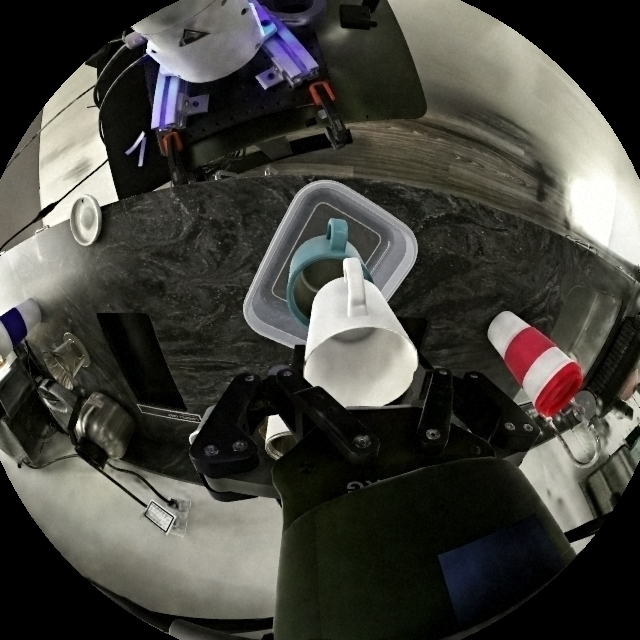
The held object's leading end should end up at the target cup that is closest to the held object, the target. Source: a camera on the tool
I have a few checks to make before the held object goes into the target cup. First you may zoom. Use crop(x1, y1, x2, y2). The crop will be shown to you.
crop(280, 210, 480, 410)
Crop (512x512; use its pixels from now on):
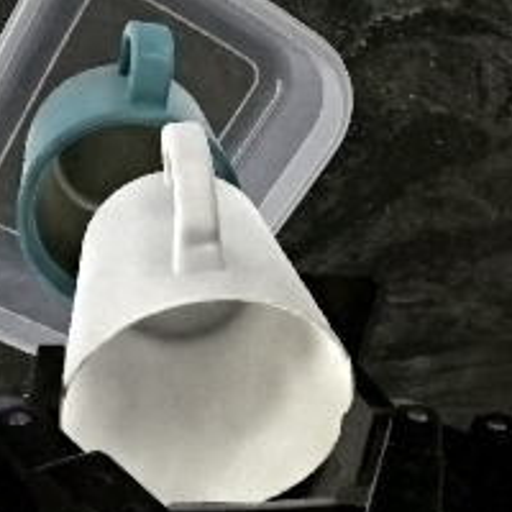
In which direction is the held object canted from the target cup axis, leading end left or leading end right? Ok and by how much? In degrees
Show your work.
Leading end at [175, 257]
50 mm back along its center line: [193, 343]
If it were straight, that would be at [199, 342]
The difference has a component of 5.6 px left
At about 3.58 px/mm, that's 5.6 / 3.58 = 1.6 mm
Its tail end leans asin(1.6 / 50) = 2° that way, so its leading end points right
Final answer: right, 2 degrees
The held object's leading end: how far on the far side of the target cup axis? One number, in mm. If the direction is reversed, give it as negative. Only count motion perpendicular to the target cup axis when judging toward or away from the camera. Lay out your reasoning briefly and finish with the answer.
Leading end at [175, 257], target cup at [131, 222]
Gap along the axis ≈ 10.3 mm
Pushed straight in, it lands at [171, 243]
Its miss has a component of 29.7 px to the far side
Scale that way ≈ 2.49 px/mm
Offset = 29.7 / 2.49 = 11.9 mm
Final answer: +11.9
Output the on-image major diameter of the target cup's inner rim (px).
210 px
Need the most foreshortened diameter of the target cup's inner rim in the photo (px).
188 px
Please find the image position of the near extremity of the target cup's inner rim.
[106, 123]
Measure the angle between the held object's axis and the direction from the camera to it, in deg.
29 degrees
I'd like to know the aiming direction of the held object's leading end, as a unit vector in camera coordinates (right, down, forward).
[0.00, -0.51, 0.86]
